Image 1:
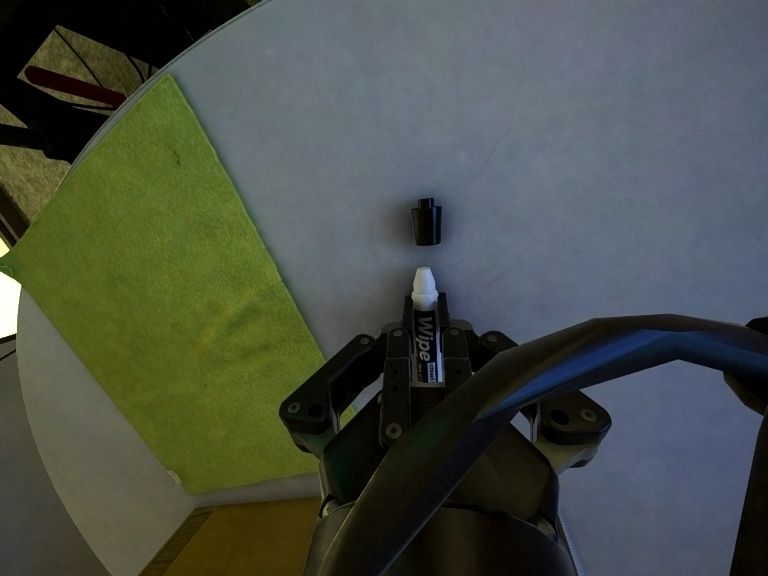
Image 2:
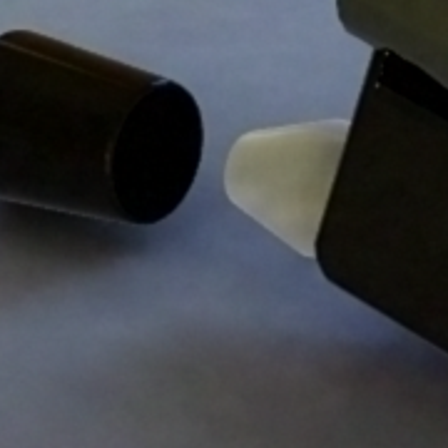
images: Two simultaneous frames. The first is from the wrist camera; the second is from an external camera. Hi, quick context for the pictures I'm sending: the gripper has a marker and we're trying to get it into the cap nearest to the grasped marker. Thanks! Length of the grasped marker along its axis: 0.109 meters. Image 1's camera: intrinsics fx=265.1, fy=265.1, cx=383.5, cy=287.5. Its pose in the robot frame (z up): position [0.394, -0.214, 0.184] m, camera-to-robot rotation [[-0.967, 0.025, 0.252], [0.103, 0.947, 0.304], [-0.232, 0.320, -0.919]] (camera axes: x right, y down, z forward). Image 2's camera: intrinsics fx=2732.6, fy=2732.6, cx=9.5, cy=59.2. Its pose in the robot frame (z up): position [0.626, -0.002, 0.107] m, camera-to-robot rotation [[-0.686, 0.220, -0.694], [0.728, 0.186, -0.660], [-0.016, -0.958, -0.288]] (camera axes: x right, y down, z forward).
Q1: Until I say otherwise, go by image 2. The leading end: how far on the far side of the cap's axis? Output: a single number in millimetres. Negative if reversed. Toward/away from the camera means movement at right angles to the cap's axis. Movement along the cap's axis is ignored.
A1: -4.4
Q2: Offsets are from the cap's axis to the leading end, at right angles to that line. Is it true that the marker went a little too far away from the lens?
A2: No
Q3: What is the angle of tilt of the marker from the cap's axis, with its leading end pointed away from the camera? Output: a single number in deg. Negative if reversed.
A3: +1
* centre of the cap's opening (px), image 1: (428, 243)
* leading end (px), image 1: (423, 268)
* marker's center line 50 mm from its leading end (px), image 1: (426, 336)
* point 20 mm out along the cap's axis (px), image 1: (429, 273)
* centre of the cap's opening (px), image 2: (156, 153)
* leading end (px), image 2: (248, 168)
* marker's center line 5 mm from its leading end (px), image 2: (286, 178)
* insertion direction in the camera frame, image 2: [-0.73, -0.19, 0.66]
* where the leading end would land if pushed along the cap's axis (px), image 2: (135, 137)
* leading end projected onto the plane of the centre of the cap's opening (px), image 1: (422, 244)
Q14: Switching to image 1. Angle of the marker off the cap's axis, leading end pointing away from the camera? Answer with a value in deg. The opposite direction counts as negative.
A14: +1
